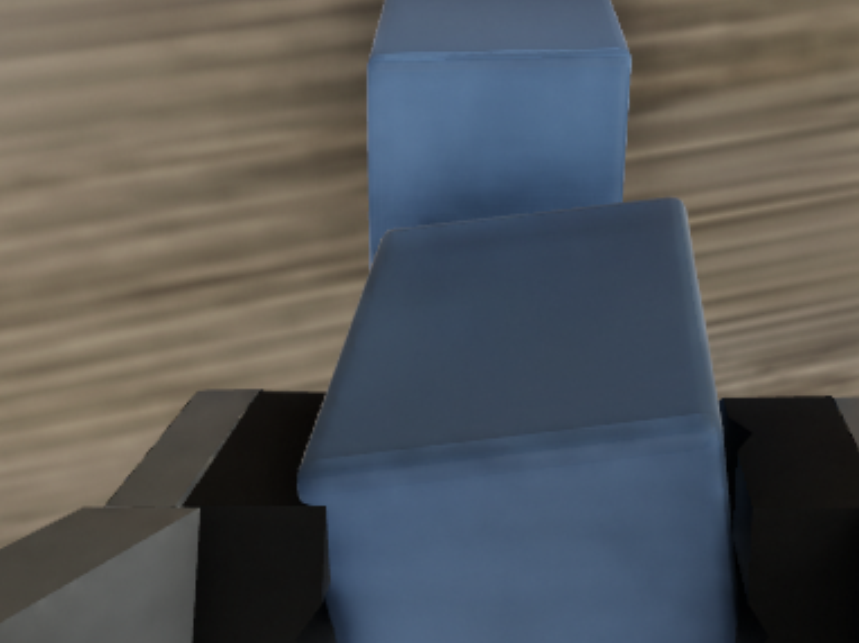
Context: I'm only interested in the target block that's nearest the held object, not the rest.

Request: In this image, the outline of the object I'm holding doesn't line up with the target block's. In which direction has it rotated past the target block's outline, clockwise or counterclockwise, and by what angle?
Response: Counterclockwise, 9°.
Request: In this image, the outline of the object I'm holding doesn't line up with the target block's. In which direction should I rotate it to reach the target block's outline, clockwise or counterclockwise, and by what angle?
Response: Clockwise, 9°.
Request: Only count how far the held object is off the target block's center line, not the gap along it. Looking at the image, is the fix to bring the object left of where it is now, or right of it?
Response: The fix is to bring it left.
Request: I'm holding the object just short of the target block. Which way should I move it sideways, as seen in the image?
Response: Left.
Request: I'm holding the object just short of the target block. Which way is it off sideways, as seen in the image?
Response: Right.
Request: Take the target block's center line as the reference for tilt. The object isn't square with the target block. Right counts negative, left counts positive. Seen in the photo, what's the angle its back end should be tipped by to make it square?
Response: -7°
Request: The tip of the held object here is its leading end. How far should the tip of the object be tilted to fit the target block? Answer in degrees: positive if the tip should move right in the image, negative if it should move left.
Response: -7°
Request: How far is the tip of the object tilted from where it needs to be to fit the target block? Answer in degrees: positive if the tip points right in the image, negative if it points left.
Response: +7°
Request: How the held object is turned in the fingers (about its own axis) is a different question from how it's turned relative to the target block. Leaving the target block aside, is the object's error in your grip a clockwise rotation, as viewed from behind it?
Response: No
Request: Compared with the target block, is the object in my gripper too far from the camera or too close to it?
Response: It's too far from the camera.
